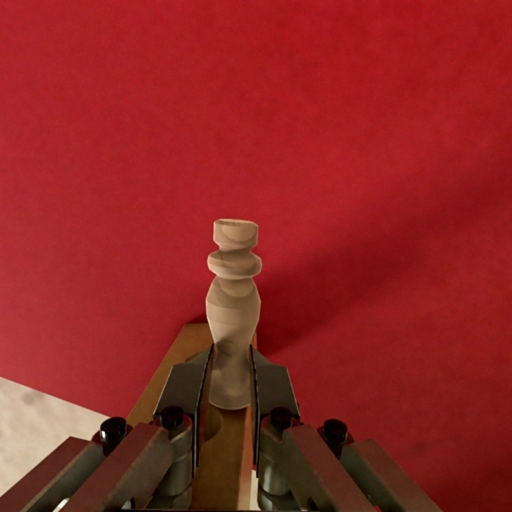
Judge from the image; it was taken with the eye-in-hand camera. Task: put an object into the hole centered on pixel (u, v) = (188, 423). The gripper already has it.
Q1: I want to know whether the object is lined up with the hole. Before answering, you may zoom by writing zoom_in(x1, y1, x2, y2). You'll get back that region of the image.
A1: zoom_in(70, 210, 360, 500)
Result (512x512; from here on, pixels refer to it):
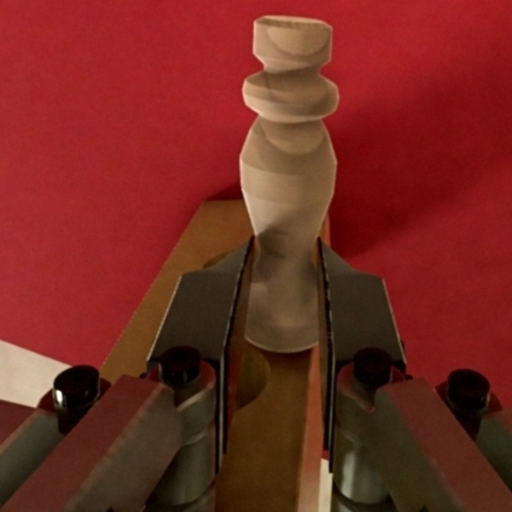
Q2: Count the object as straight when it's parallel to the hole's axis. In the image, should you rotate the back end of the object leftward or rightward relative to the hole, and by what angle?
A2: Leftward, 8°
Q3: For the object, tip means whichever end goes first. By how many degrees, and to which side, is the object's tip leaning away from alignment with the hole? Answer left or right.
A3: 8 degrees, left
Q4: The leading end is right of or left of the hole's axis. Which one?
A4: Right
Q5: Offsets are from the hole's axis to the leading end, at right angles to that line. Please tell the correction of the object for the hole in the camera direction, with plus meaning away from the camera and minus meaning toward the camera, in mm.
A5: -4.8 mm
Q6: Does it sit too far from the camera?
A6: Yes.
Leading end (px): (282,329)
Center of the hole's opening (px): (208,377)
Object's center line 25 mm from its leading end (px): (290,235)
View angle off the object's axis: 56 deg
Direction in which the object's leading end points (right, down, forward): [-0.09, 0.98, 0.19]
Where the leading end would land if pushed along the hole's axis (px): (284,352)
